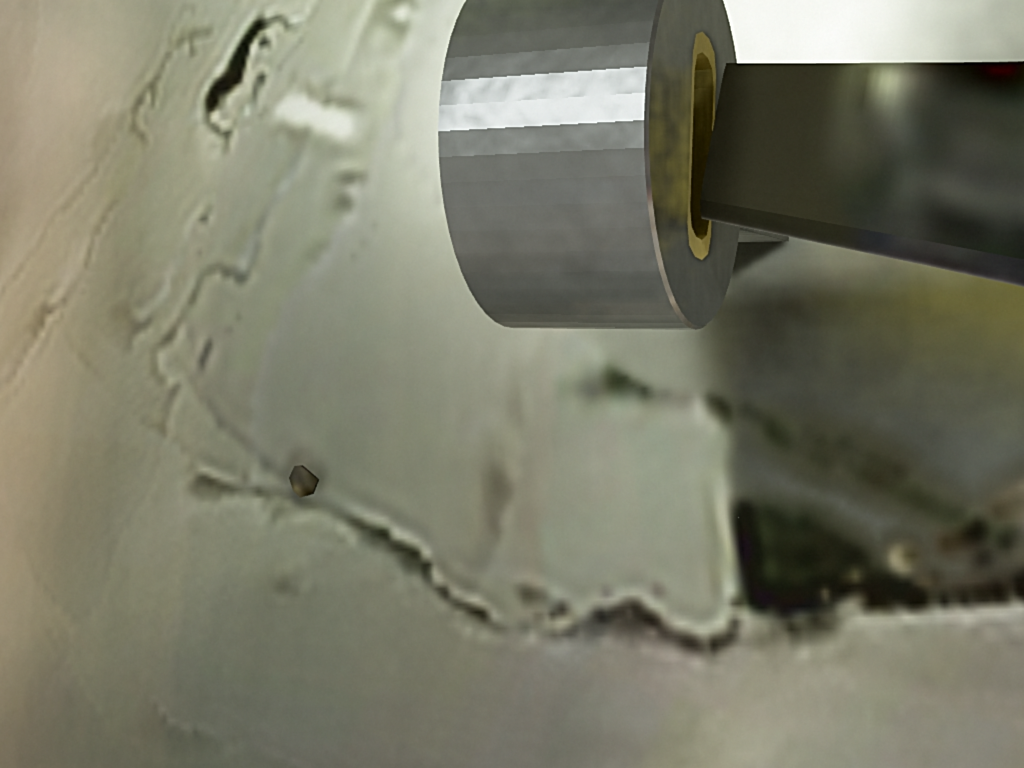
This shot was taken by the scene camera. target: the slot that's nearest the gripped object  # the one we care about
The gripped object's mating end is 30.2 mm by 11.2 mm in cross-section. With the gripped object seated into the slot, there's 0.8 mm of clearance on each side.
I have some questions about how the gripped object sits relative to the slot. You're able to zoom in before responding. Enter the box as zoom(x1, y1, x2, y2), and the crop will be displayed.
zoom(534, 0, 1024, 490)
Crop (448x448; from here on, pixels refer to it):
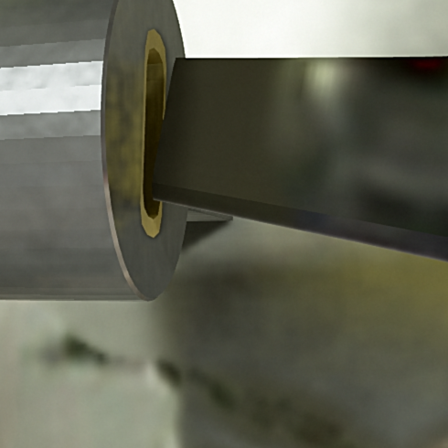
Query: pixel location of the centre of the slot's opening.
(153, 134)
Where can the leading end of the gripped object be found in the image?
(165, 128)
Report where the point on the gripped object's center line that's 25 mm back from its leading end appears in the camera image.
(301, 142)
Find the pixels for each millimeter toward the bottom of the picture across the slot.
5.4
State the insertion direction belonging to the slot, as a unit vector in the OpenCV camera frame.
[-0.92, -0.02, 0.39]
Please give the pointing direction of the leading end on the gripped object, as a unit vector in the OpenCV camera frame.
[-0.96, -0.15, 0.25]
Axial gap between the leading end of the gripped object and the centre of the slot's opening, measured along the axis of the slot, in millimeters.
2.2 mm
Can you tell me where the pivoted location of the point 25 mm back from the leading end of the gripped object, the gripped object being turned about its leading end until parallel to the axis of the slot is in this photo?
(301, 122)
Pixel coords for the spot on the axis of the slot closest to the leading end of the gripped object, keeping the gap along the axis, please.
(165, 133)
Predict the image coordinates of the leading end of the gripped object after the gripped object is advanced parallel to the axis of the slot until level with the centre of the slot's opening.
(154, 129)
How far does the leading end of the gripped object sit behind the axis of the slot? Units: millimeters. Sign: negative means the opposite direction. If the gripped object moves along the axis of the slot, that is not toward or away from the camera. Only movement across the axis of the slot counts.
0.2
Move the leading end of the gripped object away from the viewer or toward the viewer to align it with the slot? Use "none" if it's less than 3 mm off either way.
none
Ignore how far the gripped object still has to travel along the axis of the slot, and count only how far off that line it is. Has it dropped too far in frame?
No
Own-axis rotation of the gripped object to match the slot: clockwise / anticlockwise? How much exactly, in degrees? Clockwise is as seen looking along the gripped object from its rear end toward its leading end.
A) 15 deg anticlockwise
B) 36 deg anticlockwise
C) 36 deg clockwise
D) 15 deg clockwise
A
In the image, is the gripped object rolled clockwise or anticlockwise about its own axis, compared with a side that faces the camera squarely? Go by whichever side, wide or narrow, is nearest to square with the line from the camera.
clockwise
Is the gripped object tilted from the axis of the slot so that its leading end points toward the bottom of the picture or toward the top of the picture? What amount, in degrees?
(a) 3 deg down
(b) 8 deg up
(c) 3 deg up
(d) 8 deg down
b
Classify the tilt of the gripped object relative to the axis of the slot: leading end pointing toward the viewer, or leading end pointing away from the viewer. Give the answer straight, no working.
toward
